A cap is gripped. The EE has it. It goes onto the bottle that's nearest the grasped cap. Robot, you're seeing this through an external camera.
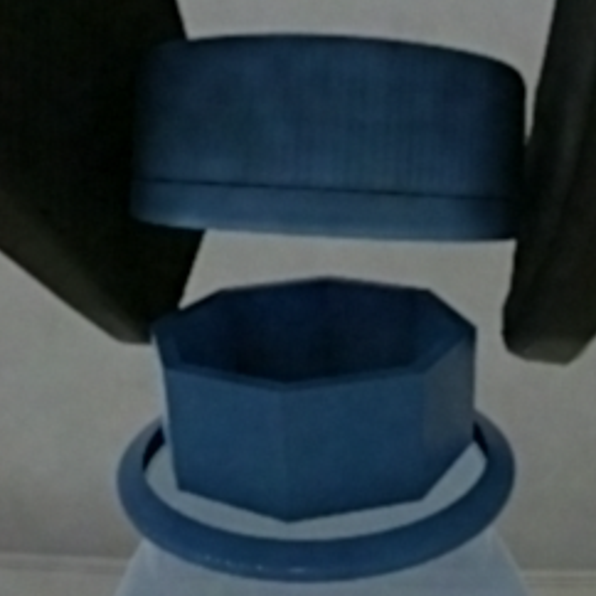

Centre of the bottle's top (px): x=308, y=322
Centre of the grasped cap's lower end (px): x=326, y=221
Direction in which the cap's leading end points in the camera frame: [-0.03, 0.95, 0.31]
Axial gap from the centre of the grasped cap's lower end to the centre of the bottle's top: 6 mm
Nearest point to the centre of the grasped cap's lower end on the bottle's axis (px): x=303, y=240
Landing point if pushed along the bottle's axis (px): x=330, y=297
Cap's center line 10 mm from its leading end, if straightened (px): x=318, y=97

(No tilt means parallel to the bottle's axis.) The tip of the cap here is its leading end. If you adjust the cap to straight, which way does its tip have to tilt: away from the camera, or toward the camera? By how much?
Away from the camera, 9.2 degrees

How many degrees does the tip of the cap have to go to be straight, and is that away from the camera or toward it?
9.2°, away from the camera

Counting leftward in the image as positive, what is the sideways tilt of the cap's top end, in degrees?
-6.1°

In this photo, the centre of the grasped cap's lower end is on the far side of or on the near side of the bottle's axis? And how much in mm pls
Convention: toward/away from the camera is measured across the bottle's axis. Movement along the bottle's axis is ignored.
Far side, 6 mm

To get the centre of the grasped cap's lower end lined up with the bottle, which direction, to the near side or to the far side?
Near side
